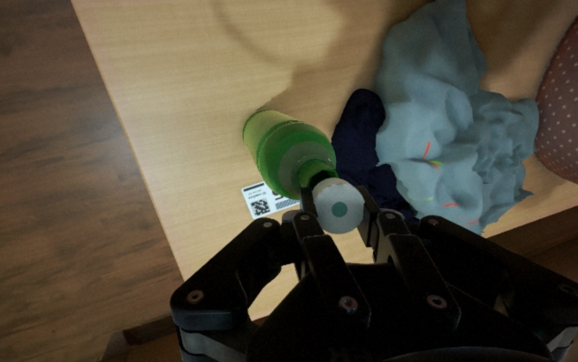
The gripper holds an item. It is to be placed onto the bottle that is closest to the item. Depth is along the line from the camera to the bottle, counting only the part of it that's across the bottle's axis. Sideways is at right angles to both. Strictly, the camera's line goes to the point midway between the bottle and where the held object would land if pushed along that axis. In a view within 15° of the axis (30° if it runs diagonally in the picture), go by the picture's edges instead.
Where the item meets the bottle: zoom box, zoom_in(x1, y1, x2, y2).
zoom_in(280, 170, 390, 280)
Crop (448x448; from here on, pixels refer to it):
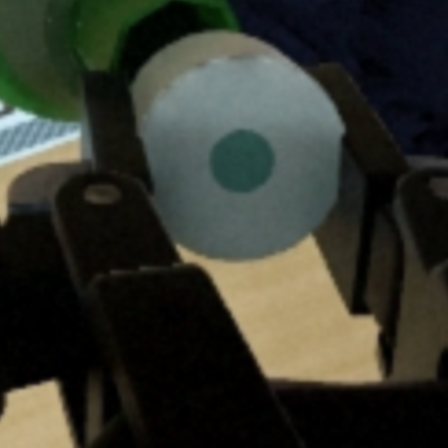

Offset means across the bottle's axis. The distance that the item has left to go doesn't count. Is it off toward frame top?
No

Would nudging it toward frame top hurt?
No

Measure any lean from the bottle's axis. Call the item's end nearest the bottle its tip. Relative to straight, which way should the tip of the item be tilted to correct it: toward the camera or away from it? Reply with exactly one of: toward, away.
toward

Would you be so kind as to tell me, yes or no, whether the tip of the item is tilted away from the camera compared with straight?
Yes

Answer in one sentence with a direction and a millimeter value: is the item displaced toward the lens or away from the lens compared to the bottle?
It is displaced 8.4 mm away from the lens.

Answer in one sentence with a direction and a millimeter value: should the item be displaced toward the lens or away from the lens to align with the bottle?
It should be displaced 8.4 mm toward the lens.

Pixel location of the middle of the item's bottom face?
[215, 124]

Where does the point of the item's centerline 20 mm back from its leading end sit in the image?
[241, 160]

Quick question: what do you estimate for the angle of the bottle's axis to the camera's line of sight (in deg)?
31°

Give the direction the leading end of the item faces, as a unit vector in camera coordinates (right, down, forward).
[-0.02, -0.18, 0.98]

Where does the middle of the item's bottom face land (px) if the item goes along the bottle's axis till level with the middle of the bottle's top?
[197, 106]
